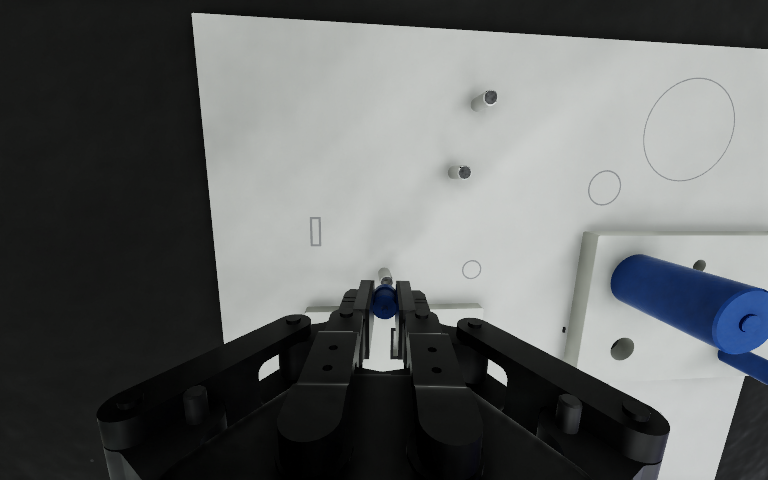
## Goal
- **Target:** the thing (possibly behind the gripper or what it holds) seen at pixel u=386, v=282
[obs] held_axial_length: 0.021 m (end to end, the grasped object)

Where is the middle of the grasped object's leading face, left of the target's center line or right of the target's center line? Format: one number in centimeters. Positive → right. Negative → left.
-0.28
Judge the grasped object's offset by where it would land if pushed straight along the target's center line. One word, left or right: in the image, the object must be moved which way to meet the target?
right
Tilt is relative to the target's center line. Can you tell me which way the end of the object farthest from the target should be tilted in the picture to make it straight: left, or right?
Right
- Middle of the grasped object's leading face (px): (385, 294)
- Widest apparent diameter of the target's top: 14 px
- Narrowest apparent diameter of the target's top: 13 px
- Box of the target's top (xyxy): [379, 275, 393, 288]
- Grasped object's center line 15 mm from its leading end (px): (384, 307)
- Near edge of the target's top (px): (385, 276)
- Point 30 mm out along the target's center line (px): (393, 303)
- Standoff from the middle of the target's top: 1.84 cm
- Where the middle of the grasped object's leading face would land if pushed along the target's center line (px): (382, 282)
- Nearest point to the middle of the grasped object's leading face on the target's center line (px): (390, 294)
